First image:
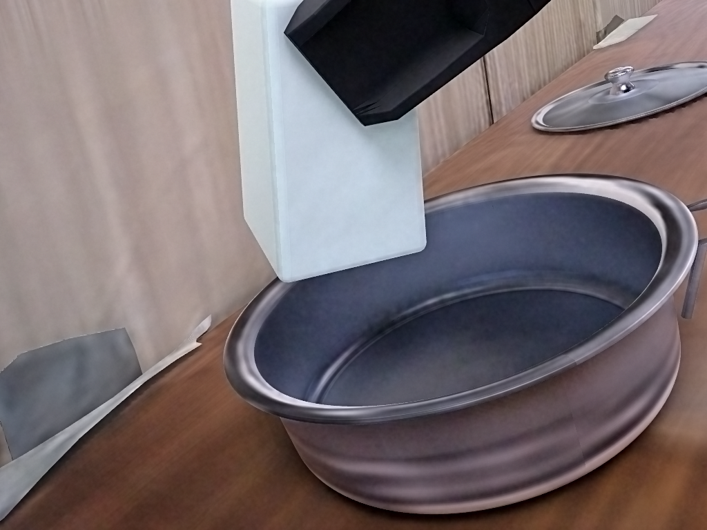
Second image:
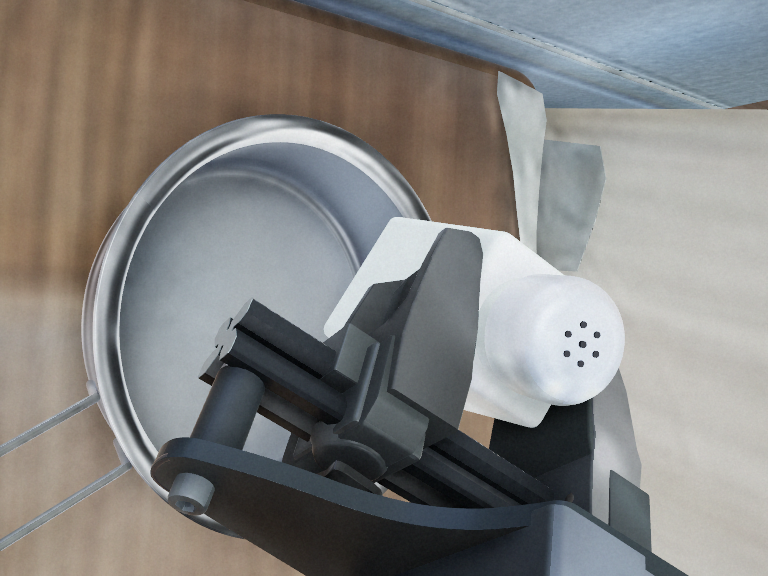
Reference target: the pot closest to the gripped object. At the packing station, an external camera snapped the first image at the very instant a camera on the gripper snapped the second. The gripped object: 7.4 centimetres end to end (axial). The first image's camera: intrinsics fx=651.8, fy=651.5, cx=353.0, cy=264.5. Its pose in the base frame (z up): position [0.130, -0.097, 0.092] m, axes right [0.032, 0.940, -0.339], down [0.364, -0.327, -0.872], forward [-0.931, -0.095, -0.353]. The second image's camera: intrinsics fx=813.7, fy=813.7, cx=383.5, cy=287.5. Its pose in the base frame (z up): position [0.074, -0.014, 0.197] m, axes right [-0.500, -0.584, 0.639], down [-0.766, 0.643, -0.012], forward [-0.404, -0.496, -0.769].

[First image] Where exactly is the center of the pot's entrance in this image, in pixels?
(438, 268)
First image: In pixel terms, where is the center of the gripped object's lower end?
(331, 235)
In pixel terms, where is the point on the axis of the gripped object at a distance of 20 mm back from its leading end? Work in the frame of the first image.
(325, 154)
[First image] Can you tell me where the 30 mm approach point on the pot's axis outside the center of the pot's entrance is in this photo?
(394, 139)
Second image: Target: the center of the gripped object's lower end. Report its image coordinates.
(409, 308)
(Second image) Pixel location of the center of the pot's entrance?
(303, 326)
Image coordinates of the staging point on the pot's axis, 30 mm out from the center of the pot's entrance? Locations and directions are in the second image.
(383, 329)
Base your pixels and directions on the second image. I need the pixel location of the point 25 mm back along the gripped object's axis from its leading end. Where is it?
(452, 317)
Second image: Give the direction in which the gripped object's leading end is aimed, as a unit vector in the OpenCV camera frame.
[-0.35, -0.05, 0.93]
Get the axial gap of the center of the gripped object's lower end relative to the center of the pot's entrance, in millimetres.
11.2
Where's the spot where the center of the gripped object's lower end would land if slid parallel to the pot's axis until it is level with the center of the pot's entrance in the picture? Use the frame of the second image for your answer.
(380, 308)
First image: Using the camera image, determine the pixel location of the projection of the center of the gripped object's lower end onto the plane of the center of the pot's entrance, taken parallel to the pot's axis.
(347, 277)
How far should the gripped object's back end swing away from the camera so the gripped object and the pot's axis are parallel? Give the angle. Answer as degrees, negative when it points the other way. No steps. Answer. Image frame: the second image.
19
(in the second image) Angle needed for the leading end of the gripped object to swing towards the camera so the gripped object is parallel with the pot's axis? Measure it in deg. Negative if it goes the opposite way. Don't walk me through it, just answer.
19
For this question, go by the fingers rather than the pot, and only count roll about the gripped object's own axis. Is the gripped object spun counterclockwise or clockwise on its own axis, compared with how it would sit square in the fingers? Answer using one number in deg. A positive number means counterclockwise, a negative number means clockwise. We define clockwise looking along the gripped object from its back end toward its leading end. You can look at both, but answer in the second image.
0
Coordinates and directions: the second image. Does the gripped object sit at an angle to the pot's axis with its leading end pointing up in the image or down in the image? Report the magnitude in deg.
5 degrees up
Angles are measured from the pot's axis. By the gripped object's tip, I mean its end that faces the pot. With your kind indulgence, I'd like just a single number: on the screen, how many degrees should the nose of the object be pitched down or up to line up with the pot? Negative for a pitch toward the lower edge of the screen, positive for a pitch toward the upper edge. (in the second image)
-5°
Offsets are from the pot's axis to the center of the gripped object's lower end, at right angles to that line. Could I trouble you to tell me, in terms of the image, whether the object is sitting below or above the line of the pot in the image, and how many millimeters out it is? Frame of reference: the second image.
Above, 4.9 mm
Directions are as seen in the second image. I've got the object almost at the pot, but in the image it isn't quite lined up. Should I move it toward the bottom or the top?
bottom
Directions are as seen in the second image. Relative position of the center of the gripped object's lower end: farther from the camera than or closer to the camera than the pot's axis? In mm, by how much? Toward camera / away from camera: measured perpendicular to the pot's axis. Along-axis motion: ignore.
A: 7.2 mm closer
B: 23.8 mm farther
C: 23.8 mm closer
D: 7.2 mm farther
B
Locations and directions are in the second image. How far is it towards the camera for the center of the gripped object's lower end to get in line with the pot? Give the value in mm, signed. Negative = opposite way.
23.8
